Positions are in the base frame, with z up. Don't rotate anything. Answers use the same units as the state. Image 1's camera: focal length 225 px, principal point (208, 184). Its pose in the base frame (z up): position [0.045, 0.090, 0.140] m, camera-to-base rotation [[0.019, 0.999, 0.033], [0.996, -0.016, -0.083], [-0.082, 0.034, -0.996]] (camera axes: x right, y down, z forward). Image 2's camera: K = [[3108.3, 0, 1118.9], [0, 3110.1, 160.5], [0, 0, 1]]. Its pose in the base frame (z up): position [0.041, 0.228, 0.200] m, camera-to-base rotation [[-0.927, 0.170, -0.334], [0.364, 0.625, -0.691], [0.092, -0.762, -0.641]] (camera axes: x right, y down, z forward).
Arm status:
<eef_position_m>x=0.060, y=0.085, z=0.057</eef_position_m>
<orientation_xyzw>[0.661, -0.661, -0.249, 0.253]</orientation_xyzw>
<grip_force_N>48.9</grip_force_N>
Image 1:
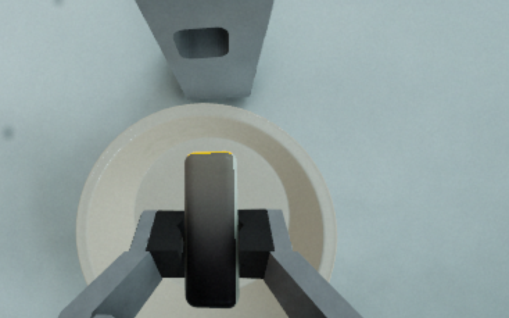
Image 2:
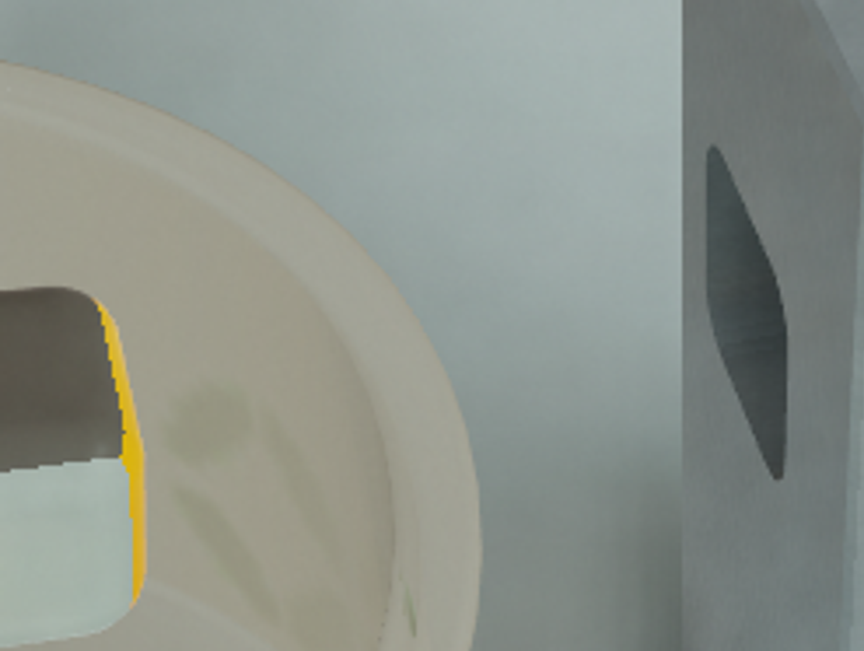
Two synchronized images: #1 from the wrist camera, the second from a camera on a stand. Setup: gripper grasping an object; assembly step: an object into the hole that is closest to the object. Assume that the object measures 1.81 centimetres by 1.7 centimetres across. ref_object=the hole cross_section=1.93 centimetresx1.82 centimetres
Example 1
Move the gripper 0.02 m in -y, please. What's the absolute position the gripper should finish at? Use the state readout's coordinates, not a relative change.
x=0.060, y=0.065, z=0.057
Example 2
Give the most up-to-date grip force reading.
48.9 N
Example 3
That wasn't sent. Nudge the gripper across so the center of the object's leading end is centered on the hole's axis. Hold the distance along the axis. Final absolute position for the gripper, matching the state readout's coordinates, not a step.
x=0.060, y=0.082, z=0.056
